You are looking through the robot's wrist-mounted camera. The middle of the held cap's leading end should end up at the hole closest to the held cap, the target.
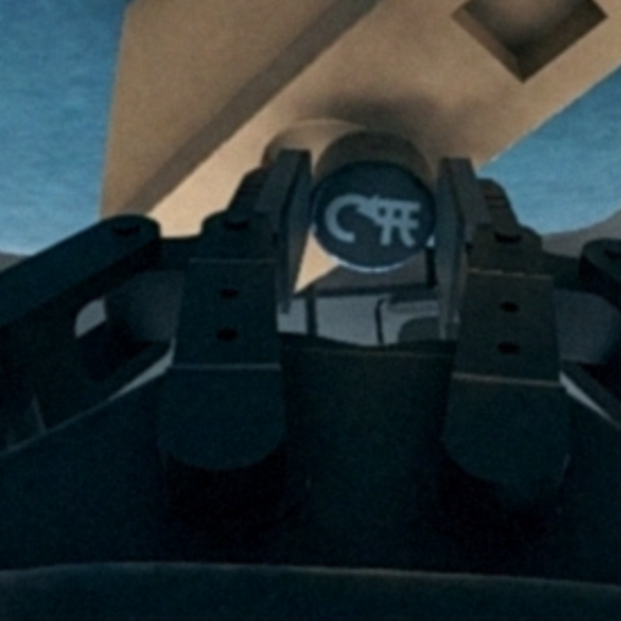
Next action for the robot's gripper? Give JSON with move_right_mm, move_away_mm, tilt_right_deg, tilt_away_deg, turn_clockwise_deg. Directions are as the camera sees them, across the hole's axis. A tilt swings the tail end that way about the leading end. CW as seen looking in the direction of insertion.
{"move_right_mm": -11.2, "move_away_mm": 2.7, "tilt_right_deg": 1, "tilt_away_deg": 17, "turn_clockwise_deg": 0}
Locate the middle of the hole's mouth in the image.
(329, 174)
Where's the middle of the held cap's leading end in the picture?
(373, 183)
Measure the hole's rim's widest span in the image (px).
140 px
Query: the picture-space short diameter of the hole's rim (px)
102 px
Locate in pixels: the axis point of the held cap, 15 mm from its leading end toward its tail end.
(372, 212)
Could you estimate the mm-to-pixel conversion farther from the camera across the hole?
2.8
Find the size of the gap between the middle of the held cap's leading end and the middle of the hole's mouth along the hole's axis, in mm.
5 mm
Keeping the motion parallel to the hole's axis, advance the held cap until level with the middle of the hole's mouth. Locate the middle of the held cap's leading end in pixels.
(374, 169)
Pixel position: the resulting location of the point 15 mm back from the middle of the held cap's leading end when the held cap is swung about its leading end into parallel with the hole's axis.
(371, 227)
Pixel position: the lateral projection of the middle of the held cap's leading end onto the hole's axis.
(328, 187)
